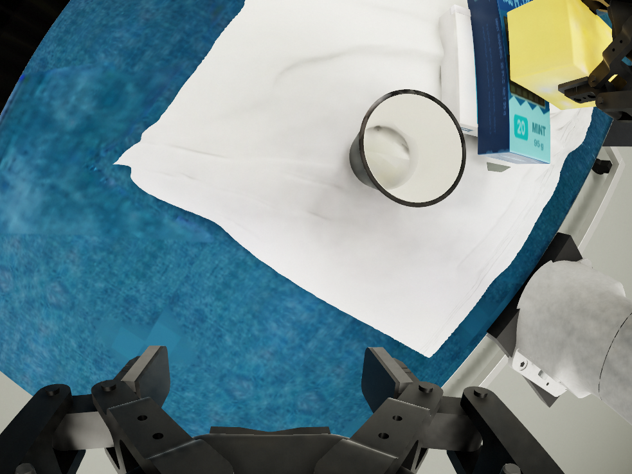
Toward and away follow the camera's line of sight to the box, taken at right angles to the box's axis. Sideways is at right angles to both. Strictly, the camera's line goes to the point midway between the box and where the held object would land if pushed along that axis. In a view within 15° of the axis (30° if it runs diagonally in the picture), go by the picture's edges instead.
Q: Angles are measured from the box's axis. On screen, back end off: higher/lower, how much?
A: Lower, 2°
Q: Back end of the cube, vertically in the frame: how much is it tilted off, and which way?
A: 2°, down
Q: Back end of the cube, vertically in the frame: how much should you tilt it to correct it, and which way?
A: 2°, up
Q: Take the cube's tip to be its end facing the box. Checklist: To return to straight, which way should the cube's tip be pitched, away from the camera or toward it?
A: The tip should be pitched 4° away from the camera.
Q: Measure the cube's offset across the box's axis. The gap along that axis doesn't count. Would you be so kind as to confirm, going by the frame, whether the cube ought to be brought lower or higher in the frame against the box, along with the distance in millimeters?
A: Higher, 3.8 mm
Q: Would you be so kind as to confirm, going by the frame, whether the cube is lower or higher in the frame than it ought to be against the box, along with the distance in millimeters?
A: Lower, 3.8 mm
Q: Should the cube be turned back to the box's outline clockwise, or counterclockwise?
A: counterclockwise
